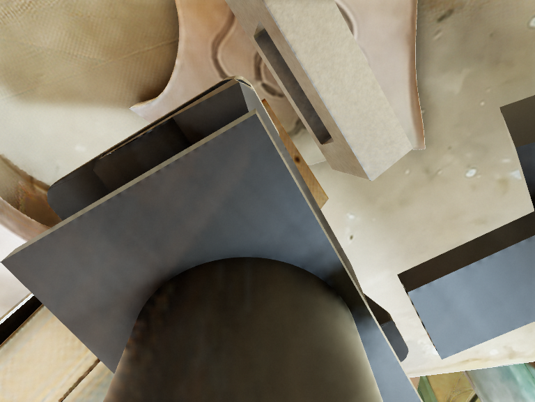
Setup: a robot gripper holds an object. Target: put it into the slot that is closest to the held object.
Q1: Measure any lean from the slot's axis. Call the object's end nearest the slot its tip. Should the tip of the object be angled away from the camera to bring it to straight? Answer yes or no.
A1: no

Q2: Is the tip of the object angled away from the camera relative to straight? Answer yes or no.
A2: yes

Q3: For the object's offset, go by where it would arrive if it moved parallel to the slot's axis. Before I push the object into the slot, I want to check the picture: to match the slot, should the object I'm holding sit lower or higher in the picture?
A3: higher

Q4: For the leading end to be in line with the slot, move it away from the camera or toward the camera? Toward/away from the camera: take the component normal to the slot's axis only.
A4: toward

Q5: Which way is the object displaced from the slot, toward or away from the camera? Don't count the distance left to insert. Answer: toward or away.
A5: away

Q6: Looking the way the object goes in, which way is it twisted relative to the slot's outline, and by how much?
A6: Clockwise, 2°

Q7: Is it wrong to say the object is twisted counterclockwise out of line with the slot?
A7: Yes

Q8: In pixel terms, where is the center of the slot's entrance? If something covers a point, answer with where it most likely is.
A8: [294, 89]

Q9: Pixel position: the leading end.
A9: [289, 156]

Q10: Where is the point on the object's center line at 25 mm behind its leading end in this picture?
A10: [261, 186]

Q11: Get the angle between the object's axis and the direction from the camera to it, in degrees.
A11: 53

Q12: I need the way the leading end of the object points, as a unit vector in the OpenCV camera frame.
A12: [0.58, -0.65, 0.50]

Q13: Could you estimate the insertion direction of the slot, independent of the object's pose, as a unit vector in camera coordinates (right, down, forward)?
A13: [0.78, -0.61, 0.10]

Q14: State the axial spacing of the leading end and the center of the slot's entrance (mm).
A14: 18.5

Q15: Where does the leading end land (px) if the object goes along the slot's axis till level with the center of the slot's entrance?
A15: [316, 135]
